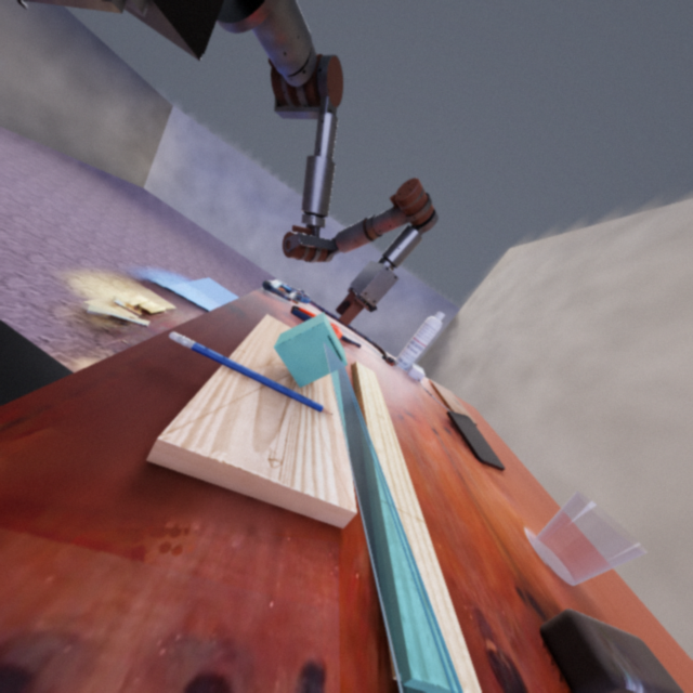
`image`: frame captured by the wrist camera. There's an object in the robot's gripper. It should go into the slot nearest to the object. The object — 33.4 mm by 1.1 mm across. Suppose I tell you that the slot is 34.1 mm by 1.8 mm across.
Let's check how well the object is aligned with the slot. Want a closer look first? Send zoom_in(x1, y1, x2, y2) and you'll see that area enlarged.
zoom_in(270, 310, 380, 420)
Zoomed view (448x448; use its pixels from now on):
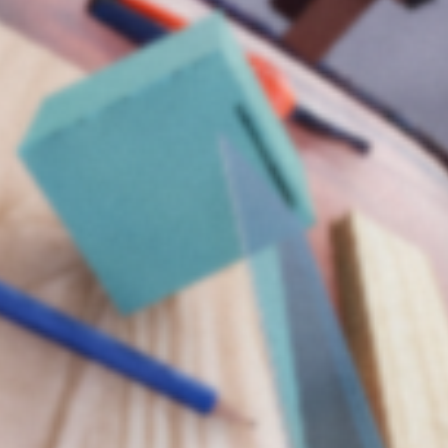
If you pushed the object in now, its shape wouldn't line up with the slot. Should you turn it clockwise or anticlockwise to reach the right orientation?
Turn it clockwise.
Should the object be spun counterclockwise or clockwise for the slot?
Clockwise
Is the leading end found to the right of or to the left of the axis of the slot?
left
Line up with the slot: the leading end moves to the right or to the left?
right
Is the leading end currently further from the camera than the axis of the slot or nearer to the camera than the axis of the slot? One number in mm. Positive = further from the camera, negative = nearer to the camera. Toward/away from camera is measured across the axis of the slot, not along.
0
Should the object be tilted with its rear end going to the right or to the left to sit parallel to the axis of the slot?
left
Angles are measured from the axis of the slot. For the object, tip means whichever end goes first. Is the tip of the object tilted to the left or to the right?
The tip is tilted to the left.
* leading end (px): (259, 178)
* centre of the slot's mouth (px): (265, 157)
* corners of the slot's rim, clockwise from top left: (233, 105), (239, 102), (296, 206), (290, 209)
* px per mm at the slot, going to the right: 3.7
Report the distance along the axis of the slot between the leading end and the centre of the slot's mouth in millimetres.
Unclear at this size: about 8 to 36 mm. A closer look would help.
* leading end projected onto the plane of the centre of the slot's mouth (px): (257, 157)
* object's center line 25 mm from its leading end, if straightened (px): (264, 220)
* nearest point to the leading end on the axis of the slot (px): (268, 178)
